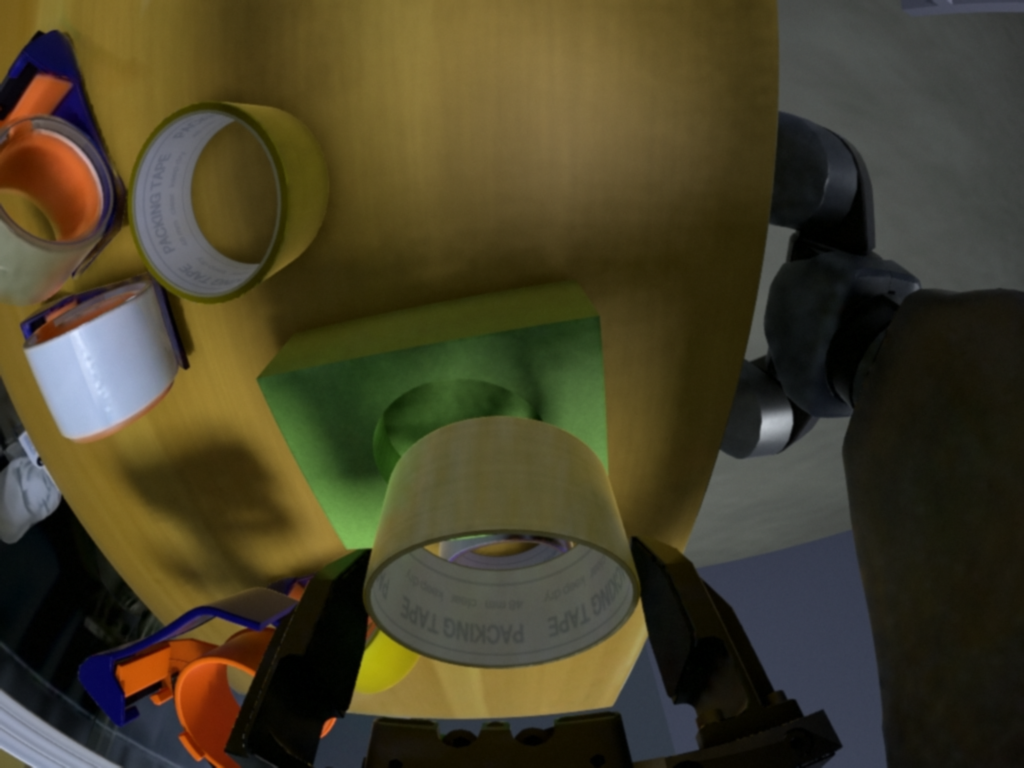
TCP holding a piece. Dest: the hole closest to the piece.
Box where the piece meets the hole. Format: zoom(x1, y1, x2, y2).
zoom(200, 100, 690, 590)
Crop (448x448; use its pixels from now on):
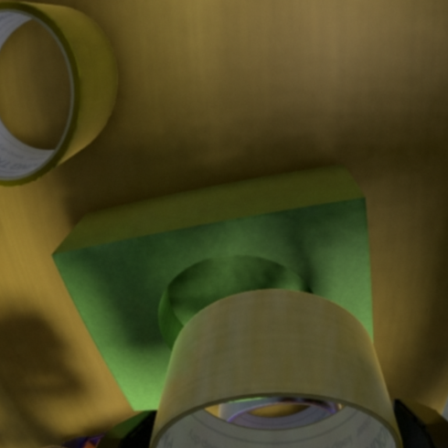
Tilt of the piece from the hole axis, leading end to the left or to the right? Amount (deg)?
Right, 1°
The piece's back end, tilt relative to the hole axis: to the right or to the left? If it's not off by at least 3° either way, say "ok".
ok
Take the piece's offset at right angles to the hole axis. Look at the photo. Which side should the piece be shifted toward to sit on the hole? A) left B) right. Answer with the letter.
A
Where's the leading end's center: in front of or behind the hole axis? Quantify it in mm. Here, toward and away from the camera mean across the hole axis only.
In front, 13.8 mm
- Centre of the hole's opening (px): [239, 326]
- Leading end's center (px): [273, 372]
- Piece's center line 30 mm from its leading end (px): [275, 435]
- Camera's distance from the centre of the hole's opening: 20.3 cm
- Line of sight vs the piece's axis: 46°
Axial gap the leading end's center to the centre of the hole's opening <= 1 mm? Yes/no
No
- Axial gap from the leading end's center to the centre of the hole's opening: 45.4 mm
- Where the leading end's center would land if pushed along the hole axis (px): [270, 304]
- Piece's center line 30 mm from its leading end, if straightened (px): [277, 435]
